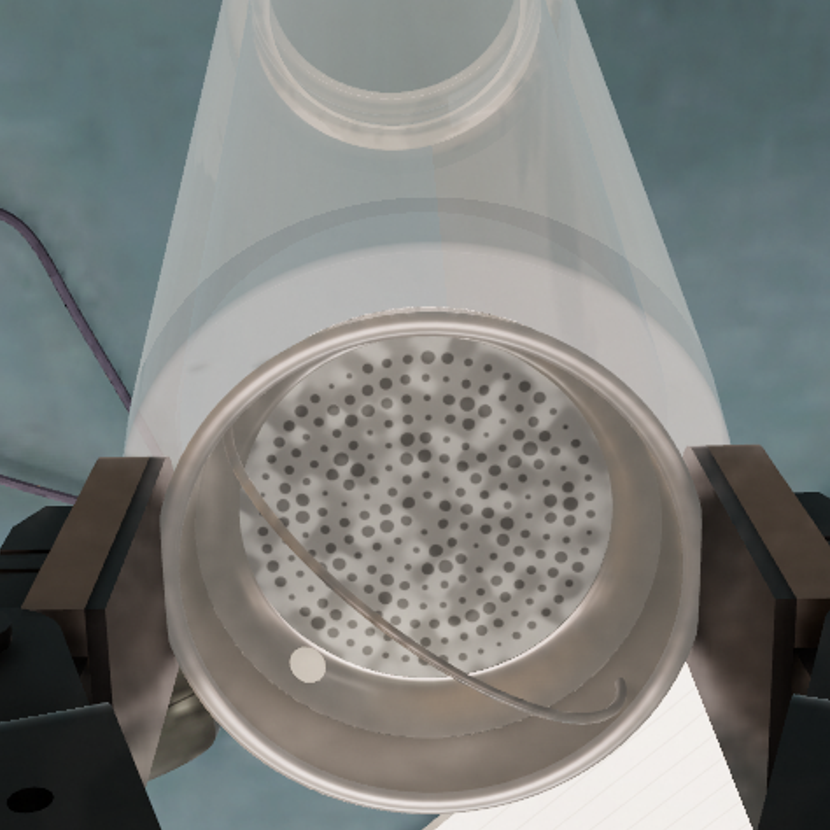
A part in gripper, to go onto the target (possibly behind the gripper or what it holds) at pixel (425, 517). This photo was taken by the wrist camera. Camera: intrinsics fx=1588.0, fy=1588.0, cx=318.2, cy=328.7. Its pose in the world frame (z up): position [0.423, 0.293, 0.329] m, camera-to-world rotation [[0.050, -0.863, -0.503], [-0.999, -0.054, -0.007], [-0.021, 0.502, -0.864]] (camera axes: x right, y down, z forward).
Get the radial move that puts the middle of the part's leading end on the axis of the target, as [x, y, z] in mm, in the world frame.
[-5.7, -0.8, 0.0]
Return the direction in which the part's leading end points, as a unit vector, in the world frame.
[-0.22, -0.03, -0.98]
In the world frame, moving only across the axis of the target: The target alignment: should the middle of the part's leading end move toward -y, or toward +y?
-y
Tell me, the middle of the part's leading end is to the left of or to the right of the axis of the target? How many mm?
0.0 mm
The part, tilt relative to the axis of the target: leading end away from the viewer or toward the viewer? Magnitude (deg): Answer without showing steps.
13° away
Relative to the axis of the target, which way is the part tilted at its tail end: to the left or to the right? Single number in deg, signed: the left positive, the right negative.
0
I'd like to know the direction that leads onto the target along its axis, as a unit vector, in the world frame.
[0.00, 0.00, -1.00]
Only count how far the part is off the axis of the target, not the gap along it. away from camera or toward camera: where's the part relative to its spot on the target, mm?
toward camera, 5.8 mm
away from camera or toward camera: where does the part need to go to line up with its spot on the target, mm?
away from camera, 5.8 mm
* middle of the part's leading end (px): (425, 511)
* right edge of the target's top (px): (738, 500)
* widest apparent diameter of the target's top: 616 px
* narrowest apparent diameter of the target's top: 498 px
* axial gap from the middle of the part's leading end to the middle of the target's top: 6.7 mm
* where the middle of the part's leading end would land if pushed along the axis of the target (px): (422, 473)
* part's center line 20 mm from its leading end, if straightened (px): (433, 642)
